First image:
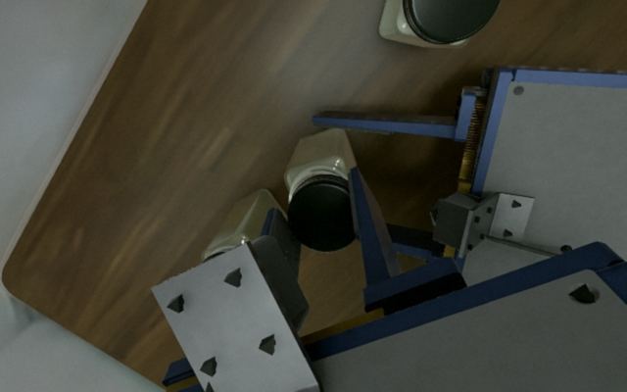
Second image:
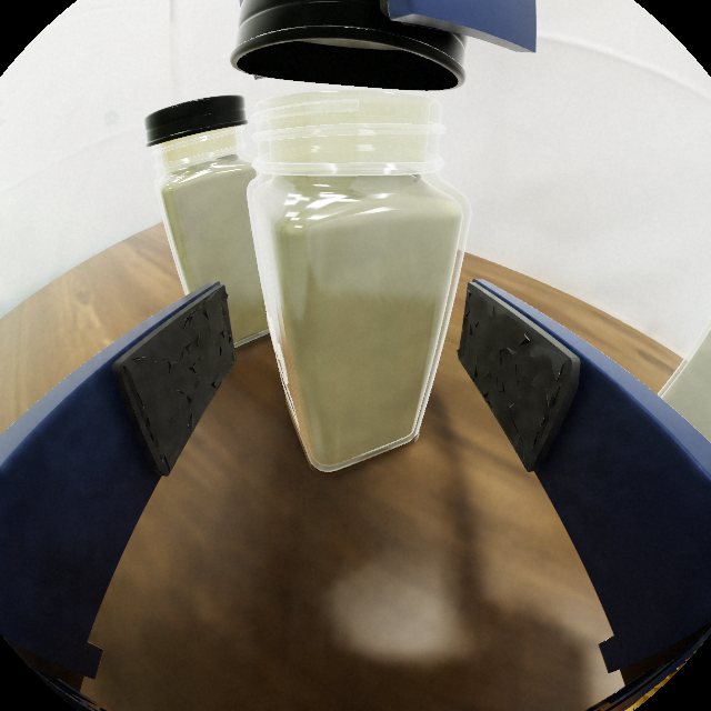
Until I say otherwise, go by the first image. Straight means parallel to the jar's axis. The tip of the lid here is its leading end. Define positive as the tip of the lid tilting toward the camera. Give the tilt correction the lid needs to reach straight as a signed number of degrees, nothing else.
6

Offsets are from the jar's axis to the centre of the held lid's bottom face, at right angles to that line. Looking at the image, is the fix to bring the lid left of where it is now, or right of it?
The fix is to bring it left.

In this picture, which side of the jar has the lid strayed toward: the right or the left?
It has strayed toward the right.

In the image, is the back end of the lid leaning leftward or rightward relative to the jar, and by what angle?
Leftward, 4°

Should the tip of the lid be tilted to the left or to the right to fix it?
The tip should be tilted to the left.
